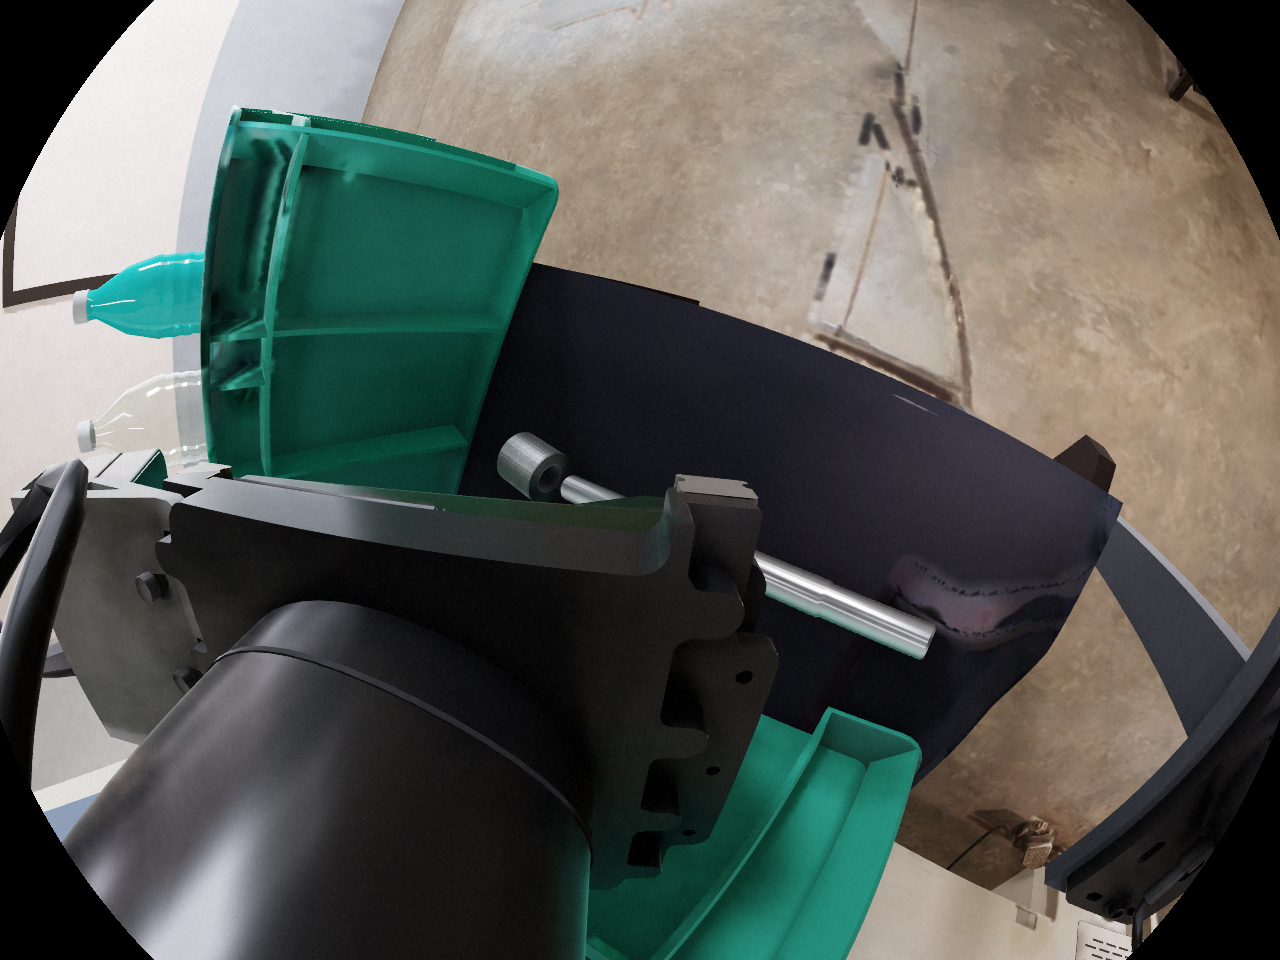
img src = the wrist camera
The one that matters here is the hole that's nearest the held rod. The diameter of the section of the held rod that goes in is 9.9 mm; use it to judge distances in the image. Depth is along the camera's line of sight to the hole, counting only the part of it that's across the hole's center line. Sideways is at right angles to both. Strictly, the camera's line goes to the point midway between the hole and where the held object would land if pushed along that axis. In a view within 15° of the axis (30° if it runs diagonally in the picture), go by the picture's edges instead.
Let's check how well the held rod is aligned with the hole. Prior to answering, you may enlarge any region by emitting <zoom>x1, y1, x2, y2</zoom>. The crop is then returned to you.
<zoom>510, 430, 610, 530</zoom>
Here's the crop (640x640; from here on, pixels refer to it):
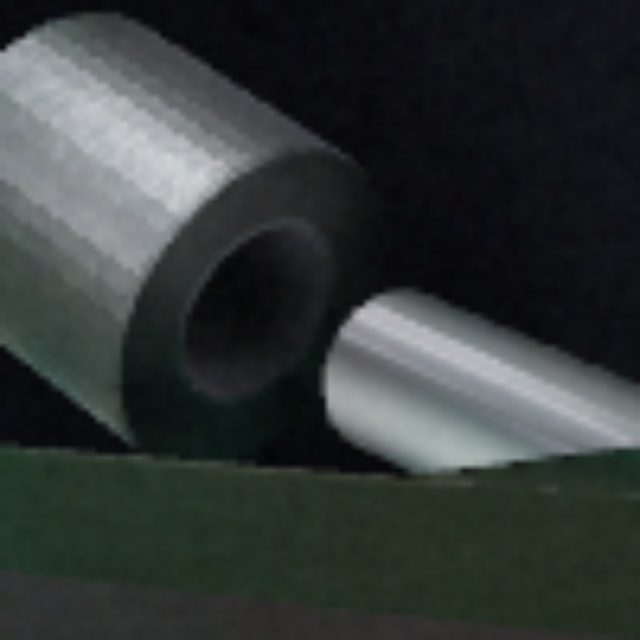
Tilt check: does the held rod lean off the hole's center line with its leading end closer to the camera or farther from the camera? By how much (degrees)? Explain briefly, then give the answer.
Leading end at (379, 364)
10 mm back along its center line: (486, 413)
If it were straight, that would be at (494, 443)
The difference has a component of 19.4 px closer to the camera
At about 9.32 px/mm, that's 19.4 / 9.32 = 2.1 mm
Its tail end leans asin(2.1 / 10) = 12° that way, so its leading end points farther from the camera
=> Farther, 12 degrees
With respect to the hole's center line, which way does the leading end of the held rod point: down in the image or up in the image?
Down
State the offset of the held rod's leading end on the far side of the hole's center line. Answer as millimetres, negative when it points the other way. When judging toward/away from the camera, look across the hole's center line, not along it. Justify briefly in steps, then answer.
Leading end at (379, 364), hole at (257, 313)
Gap along the axis ≈ 6.8 mm
Pushed straight in, it lands at (305, 313)
Its miss has a component of 40.0 px farther from the camera
Scale that way ≈ 9.93 px/mm
Offset = 40.0 / 9.93 = 4.0 mm
=> 4.0
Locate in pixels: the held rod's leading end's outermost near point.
(328, 330)
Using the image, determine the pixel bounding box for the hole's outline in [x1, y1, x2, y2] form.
[183, 226, 329, 399]
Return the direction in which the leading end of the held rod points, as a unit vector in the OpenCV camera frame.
[-0.72, -0.27, 0.63]
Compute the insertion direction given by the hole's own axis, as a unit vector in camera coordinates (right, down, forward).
[-0.75, -0.45, 0.48]
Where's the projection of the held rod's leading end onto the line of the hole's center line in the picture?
(331, 365)
